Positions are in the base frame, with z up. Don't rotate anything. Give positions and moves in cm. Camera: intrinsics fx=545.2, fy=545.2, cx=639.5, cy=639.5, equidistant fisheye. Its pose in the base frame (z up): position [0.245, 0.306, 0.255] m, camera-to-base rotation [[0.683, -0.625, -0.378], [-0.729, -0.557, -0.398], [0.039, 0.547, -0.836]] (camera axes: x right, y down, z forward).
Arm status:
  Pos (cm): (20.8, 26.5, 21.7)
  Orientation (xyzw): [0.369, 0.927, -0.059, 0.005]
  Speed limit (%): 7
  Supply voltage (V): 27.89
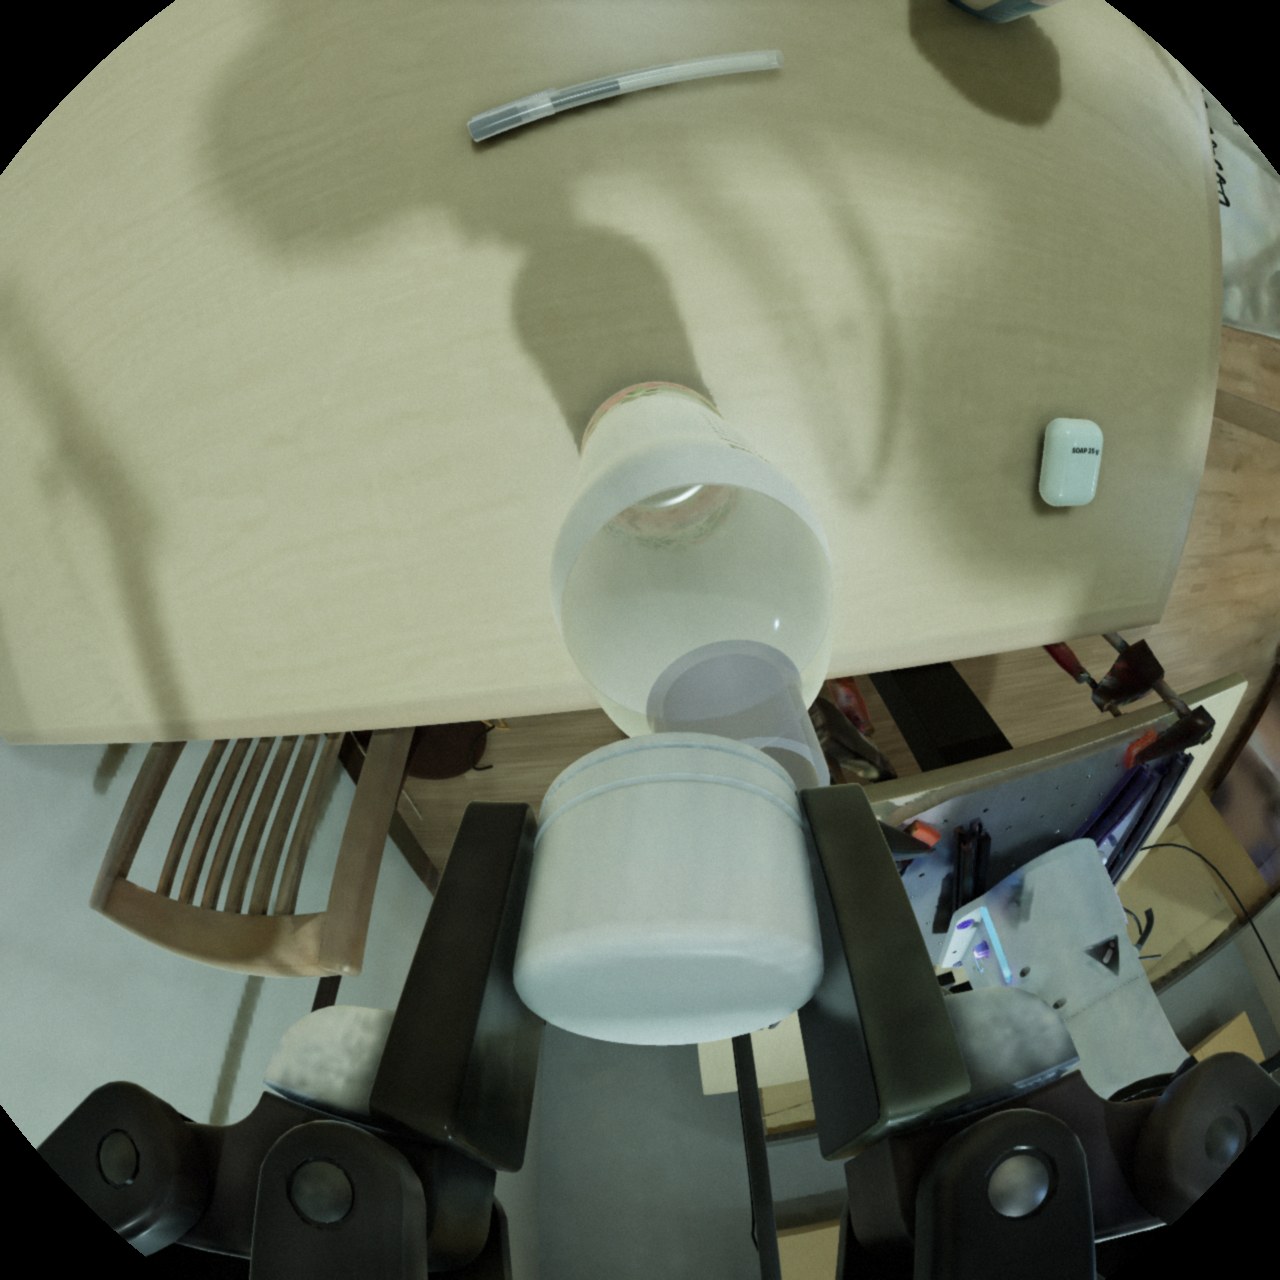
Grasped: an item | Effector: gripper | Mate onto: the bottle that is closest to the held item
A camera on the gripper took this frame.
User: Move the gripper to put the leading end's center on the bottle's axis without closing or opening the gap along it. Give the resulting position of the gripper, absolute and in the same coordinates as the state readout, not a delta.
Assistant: (21.1, 25.2, 21.7)
